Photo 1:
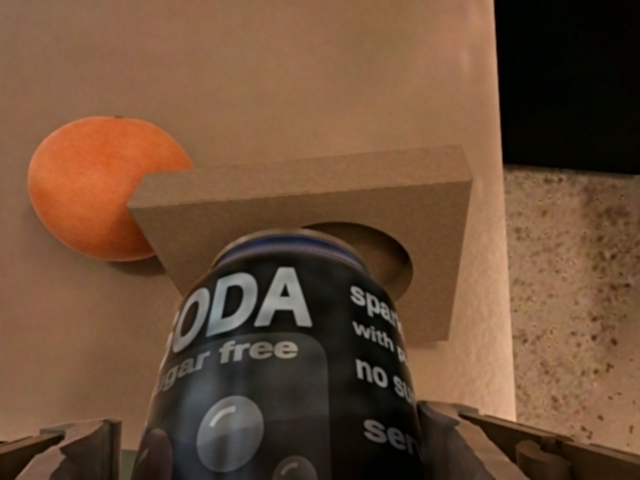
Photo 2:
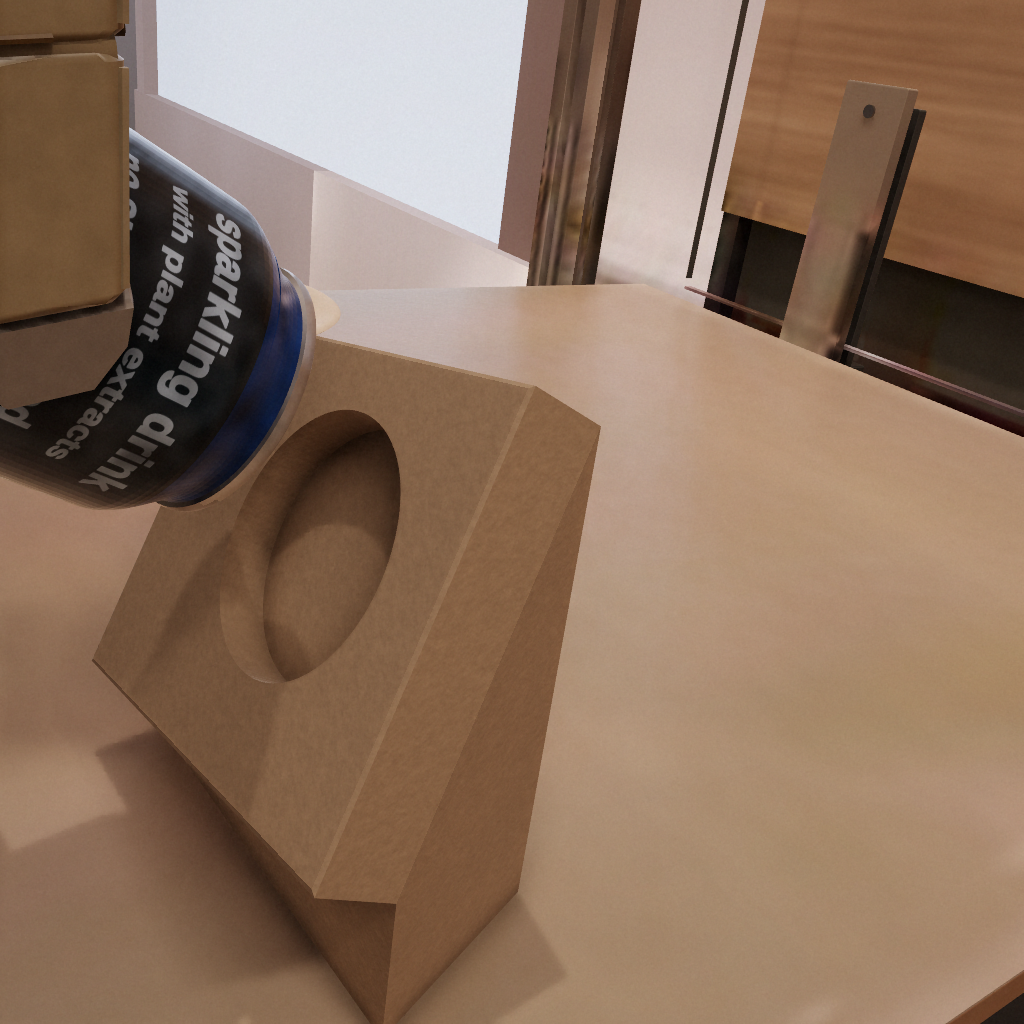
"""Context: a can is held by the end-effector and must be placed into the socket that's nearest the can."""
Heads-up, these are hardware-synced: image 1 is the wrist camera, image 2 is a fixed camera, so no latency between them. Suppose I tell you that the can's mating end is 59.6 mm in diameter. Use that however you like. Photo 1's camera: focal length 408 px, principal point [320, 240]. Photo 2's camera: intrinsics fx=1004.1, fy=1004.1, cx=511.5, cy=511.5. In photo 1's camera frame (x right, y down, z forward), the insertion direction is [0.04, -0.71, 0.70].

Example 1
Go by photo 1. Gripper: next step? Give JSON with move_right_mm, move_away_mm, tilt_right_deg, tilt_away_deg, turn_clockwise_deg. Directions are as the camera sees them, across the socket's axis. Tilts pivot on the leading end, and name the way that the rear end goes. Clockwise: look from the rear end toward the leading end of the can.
{"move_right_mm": 16.6, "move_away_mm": 20.4, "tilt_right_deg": -3, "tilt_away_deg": 3, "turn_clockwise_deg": 0}
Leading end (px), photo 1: [291, 288]
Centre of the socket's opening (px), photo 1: [337, 276]
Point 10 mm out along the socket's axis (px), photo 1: [337, 295]
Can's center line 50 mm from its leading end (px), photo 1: [284, 446]
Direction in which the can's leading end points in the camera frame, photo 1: [-0.02, -0.68, 0.74]
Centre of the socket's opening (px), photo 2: [303, 541]
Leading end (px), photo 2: [227, 389]
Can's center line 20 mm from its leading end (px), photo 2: [143, 345]
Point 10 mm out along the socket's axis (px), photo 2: [264, 527]
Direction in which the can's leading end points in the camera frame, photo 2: [0.60, 0.33, 0.73]
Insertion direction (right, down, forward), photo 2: [0.66, 0.32, 0.68]
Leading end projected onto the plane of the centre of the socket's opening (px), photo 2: [317, 431]
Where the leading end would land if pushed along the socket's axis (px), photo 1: [297, 238]
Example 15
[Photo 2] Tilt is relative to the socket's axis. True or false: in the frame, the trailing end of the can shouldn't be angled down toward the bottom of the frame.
False
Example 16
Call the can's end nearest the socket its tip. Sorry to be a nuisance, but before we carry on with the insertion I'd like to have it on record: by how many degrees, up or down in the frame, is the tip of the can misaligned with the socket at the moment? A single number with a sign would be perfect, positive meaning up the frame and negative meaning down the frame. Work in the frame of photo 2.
-2°
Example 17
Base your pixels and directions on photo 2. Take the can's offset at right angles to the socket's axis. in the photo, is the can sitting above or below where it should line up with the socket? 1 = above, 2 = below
1
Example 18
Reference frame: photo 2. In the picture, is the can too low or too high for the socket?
It's too high in the picture.
